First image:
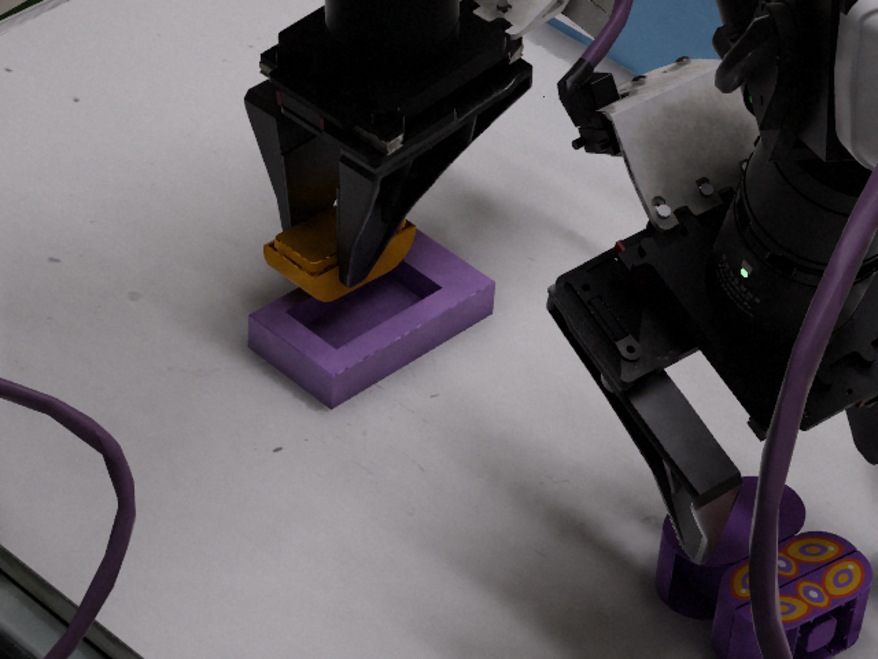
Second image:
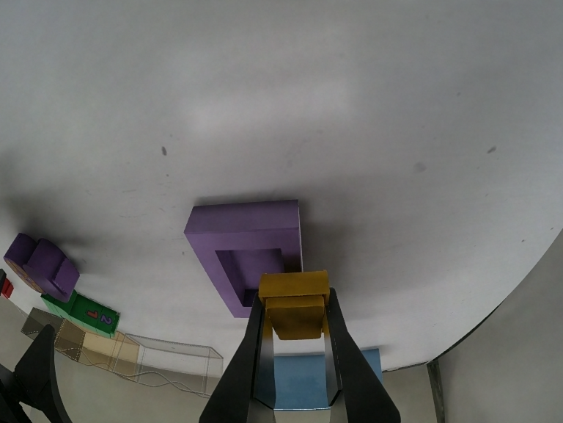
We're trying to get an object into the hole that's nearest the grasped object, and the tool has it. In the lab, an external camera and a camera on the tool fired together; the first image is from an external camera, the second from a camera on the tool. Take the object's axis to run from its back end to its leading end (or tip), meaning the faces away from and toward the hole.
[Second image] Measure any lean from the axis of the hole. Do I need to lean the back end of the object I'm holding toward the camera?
Yes.
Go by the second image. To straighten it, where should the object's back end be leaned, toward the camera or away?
It should be leaned toward the camera.
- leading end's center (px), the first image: (337, 269)
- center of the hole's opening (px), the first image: (364, 299)
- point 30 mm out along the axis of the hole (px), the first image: (367, 247)
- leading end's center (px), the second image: (297, 288)
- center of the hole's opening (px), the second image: (258, 283)
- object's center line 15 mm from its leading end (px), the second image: (297, 311)
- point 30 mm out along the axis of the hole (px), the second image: (254, 331)
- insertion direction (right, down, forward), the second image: [0.02, -0.69, 0.73]
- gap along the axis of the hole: 1.3 mm
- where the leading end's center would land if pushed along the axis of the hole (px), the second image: (297, 286)
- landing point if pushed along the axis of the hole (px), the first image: (337, 271)
